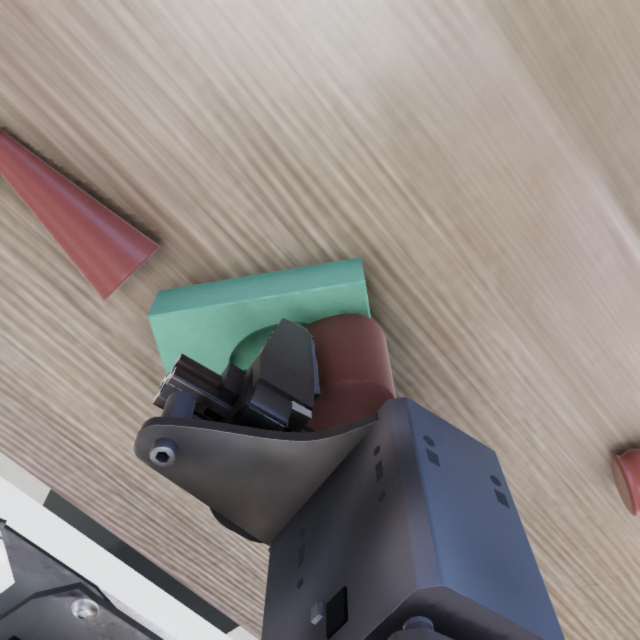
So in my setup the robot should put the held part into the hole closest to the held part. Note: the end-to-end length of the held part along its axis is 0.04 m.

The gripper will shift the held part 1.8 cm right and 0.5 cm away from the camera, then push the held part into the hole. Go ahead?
No. That move goes the wrong way. Shift the held part 1.8 cm left and 0.5 cm away from the camera. Then push it straight in.
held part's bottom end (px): (335, 364)
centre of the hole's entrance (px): (281, 375)
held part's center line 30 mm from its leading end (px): (340, 417)
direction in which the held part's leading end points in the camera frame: [-0.02, -0.45, 0.89]
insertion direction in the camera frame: [-0.03, -0.46, 0.89]
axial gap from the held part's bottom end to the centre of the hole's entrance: 0.2 cm
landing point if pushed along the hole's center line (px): (335, 362)
